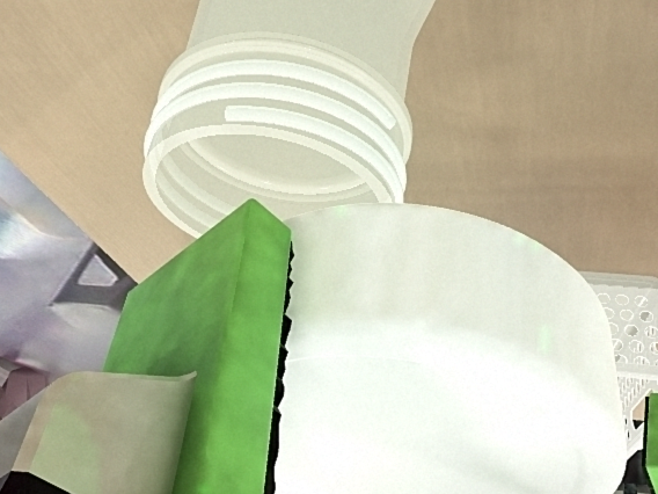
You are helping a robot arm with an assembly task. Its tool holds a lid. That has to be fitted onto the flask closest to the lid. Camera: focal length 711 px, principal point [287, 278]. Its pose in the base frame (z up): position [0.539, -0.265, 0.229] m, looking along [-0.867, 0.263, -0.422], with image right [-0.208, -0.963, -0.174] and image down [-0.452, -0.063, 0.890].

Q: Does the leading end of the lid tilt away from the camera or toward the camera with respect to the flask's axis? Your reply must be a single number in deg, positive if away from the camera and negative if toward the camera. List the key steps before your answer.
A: If it were straight, the lid would be seen about 69° from end-on
It's seen about 54° from end-on
Its back end leans 69 - 54 = 15° toward the camera, so its leading end points away from the camera
Answer: 15
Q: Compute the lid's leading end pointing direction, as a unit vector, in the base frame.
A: [-0.26, 0.04, -0.97]
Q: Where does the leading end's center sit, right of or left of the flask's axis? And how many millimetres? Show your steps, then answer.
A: Leading end at [396, 343], flask at [267, 204]
Gap along the axis ≈ 28.5 mm
Pushed straight on, it lands at [416, 173]
Its miss has a component of 141.1 px right
Scale that way ≈ 5.99 px/mm
Offset = 141.1 / 5.99 = 23.6 mm
Answer: Right, 23.6 mm
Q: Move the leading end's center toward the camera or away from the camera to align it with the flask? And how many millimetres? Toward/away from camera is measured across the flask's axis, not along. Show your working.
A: Leading end at [396, 343], flask at [267, 204]
Gap along the axis ≈ 28.5 mm
Pushed straight on, it lands at [416, 173]
Its miss has a component of 54.2 px toward the camera
Scale that way ≈ 3.26 px/mm
Offset = 54.2 / 3.26 = 16.6 mm
Answer: Away, 16.6 mm
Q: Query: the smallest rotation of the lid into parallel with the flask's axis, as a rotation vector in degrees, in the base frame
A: [-2, -15, 0]
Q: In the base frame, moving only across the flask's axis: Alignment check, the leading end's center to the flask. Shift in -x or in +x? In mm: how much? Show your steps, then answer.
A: Move right ≈ -23.5 mm, along [-0.24, -0.97, 0.00]
Move away from the camera ≈ 16.6 mm, along [-0.97, 0.24, 0.00]
x: -23.5 × -0.24 + 16.6 × -0.97 = -10.5 mm
Answer: -x, 10.5 mm
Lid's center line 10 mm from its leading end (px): [389, 405]
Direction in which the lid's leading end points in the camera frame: [0.18, -0.75, 0.64]
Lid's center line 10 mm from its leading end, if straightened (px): [388, 413]
